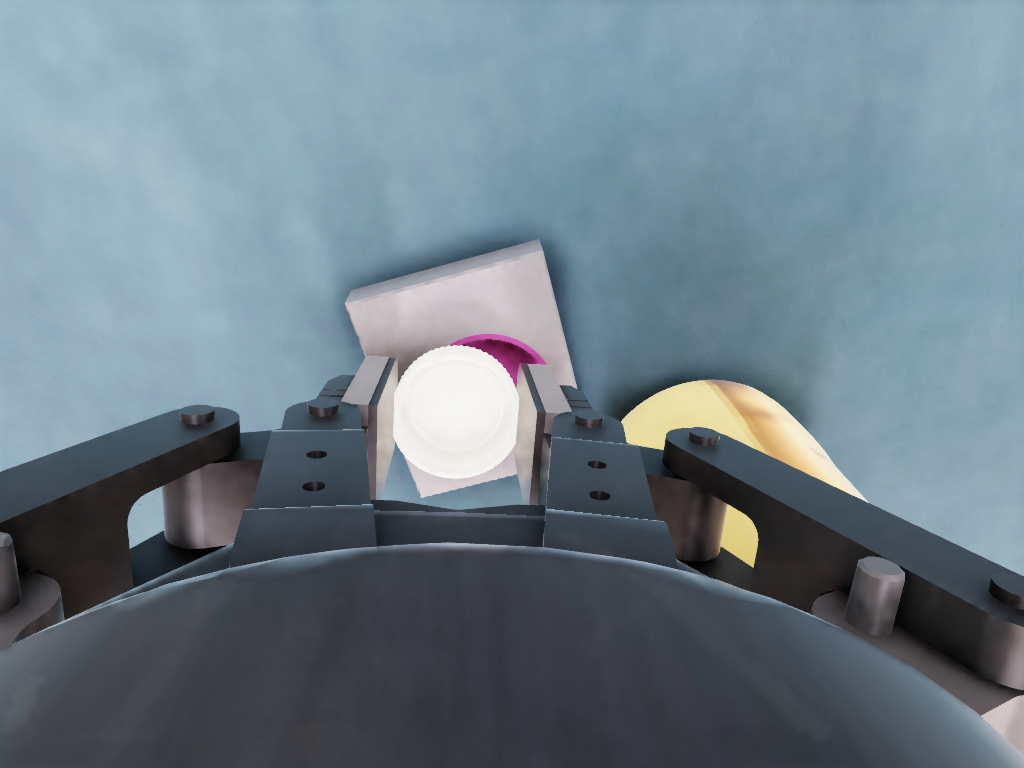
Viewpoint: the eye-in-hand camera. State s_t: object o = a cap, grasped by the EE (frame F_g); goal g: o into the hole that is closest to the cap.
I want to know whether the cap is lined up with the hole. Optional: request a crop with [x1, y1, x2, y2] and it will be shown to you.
[240, 240, 580, 580]
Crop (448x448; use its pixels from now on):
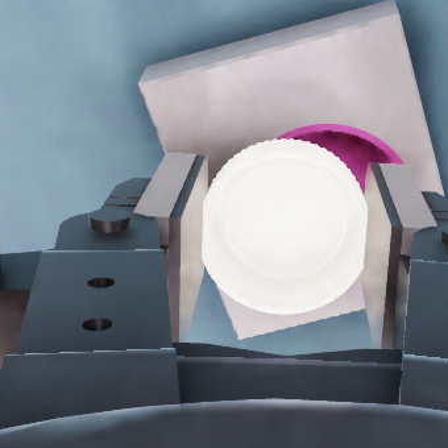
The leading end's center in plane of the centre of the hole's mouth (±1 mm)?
No
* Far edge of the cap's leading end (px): (285, 288)
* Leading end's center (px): (285, 214)
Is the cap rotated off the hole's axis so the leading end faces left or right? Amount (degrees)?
1° left
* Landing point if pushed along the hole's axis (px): (286, 197)
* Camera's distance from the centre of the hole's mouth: 17.4 cm
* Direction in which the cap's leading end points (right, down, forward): [-0.07, -0.29, 0.95]
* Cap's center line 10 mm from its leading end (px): (285, 233)
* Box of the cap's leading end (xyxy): [205, 137, 364, 287]
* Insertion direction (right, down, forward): [-0.04, -0.43, 0.90]
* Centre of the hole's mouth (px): (327, 205)
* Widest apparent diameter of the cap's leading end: 160 px
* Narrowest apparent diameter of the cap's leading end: 151 px
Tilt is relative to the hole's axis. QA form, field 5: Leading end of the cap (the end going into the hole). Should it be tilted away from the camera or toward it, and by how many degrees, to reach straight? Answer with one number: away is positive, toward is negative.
-9°
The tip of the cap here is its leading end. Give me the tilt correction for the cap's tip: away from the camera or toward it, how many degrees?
Toward the camera, 9°
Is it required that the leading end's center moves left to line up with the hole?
No
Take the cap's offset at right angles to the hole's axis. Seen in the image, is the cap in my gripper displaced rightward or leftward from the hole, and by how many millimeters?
Leftward, 7.7 mm
